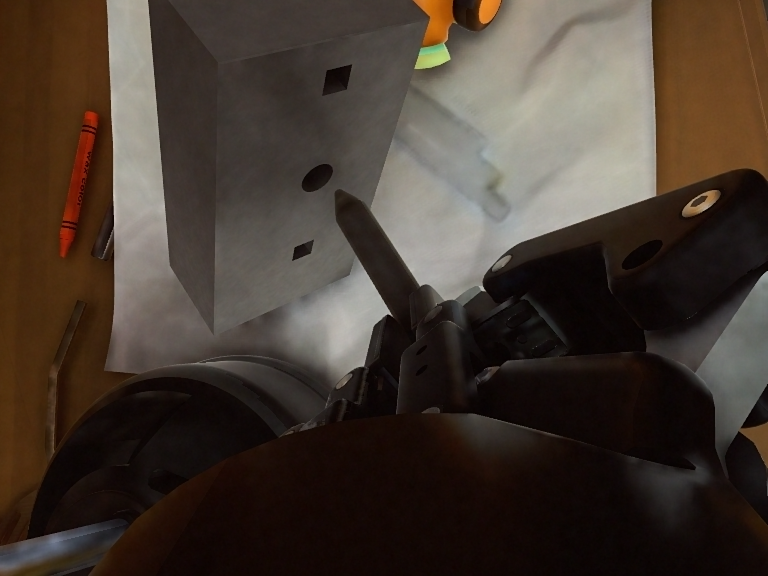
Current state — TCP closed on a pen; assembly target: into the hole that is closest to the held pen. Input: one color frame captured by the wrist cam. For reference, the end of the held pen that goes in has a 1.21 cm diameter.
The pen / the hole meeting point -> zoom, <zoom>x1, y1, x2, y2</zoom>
<zoom>260, 100, 430, 270</zoom>
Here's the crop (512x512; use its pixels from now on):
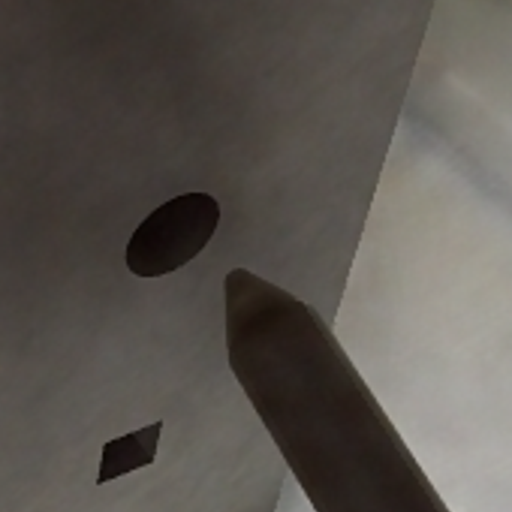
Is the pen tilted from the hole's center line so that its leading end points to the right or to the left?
Right
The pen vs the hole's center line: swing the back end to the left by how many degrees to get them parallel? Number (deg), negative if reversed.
-5
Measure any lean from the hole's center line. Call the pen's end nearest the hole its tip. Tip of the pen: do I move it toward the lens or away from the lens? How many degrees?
Toward the lens, 13°
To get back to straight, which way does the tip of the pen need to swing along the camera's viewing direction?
Toward the camera
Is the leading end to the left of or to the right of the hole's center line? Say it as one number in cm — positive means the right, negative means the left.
0.27
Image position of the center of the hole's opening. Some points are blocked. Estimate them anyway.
[173, 235]
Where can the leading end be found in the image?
[235, 276]
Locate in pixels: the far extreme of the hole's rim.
[192, 258]
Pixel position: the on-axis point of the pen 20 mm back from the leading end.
[303, 386]
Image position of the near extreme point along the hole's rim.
[152, 211]
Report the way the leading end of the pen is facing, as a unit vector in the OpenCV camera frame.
[-0.43, -0.71, 0.56]
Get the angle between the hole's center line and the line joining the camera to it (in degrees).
57°
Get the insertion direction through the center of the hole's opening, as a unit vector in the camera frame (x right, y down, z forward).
[-0.58, -0.73, 0.36]
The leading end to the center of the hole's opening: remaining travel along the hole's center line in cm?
0.85 cm
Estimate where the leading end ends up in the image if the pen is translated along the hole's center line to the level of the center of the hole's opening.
[196, 228]
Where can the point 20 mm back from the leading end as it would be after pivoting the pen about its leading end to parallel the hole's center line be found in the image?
[330, 394]
